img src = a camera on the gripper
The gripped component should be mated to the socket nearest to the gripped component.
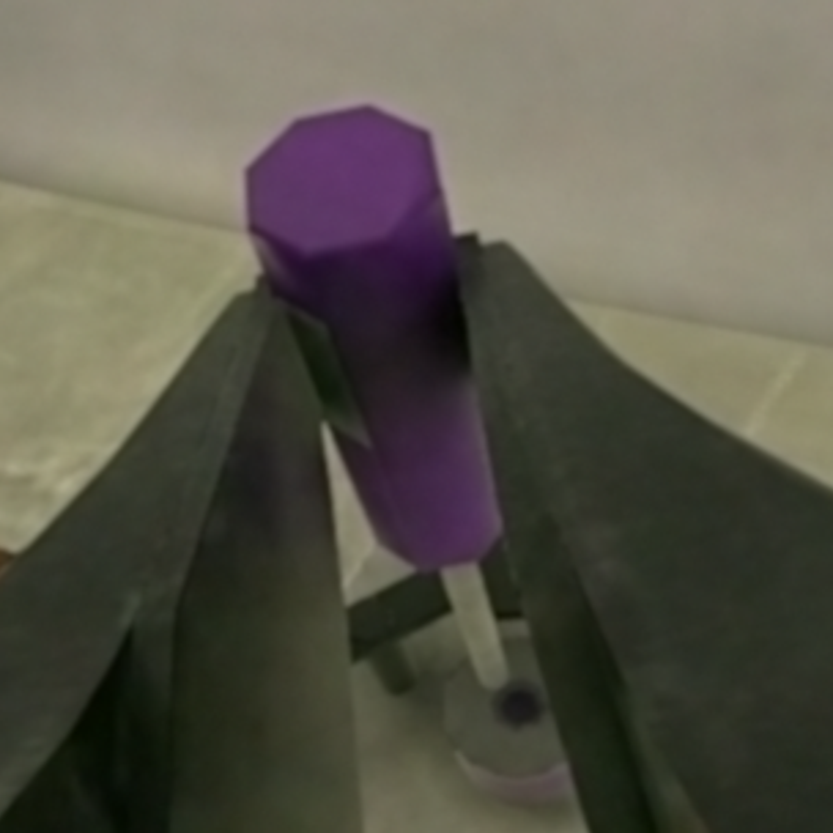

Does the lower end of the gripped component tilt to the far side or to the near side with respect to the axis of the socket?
Far side
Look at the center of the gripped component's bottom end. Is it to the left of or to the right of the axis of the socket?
Left
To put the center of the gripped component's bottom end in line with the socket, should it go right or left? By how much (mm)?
Right, 2.5 mm
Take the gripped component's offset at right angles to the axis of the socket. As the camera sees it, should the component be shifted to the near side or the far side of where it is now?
the near side
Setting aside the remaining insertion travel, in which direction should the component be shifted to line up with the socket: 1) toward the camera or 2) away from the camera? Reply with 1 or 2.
1
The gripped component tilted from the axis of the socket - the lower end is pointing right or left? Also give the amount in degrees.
0°
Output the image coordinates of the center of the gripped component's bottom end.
(495, 682)
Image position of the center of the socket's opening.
(518, 704)
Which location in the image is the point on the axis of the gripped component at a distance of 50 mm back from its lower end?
(460, 572)
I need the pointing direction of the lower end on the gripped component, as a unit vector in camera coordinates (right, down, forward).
[0.11, 0.67, 0.73]
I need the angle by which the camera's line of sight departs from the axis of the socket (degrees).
20°
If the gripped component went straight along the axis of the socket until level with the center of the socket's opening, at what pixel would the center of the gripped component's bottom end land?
(501, 698)
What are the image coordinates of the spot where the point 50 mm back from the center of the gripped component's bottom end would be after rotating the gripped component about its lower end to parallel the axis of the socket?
(453, 559)
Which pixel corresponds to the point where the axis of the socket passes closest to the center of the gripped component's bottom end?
(513, 689)
